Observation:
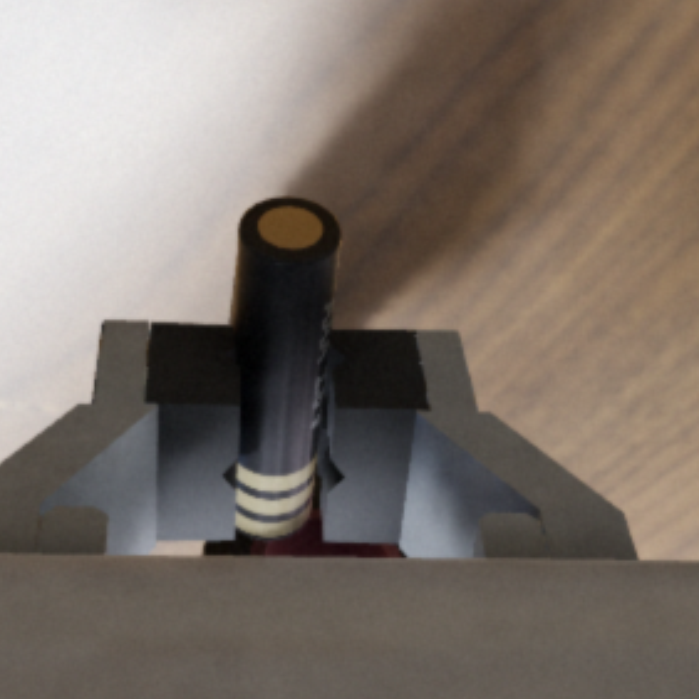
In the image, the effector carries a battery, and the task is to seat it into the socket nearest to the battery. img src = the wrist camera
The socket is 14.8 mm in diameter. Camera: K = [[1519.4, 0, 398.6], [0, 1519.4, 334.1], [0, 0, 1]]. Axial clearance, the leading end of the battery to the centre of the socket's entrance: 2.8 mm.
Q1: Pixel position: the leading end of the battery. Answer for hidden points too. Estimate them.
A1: [267, 513]
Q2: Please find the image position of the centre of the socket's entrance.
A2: [327, 560]
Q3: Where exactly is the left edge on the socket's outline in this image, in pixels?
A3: [265, 550]
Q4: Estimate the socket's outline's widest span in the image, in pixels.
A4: 126
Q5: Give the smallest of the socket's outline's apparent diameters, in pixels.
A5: 85
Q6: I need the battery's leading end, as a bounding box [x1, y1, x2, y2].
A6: [223, 480, 310, 548]
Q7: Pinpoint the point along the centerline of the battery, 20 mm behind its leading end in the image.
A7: [276, 398]
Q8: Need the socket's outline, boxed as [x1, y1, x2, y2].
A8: [264, 518, 389, 605]
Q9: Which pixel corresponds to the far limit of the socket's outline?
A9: [333, 519]
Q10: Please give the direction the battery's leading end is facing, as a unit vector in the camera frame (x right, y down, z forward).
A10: [-0.11, 0.71, 0.69]
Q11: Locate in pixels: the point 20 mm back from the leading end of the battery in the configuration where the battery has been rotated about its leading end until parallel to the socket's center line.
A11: [287, 378]
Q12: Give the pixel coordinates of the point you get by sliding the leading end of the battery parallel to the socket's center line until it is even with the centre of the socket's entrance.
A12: [264, 531]
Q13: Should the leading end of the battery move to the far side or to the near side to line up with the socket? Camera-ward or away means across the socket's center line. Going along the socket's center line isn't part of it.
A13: near side
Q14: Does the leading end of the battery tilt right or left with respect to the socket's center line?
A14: right
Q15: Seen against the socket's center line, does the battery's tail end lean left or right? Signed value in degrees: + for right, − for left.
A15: -2
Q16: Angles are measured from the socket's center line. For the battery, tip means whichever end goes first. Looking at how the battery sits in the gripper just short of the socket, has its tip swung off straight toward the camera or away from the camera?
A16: Its tip has swung 10° away from the camera.
